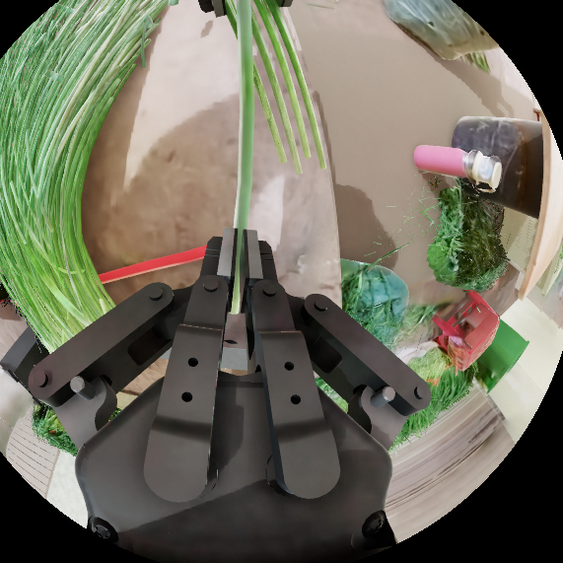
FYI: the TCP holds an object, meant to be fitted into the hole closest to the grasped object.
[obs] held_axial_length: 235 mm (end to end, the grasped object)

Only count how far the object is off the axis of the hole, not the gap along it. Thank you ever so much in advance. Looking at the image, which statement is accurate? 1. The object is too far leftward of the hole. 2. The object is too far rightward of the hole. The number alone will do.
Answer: 2
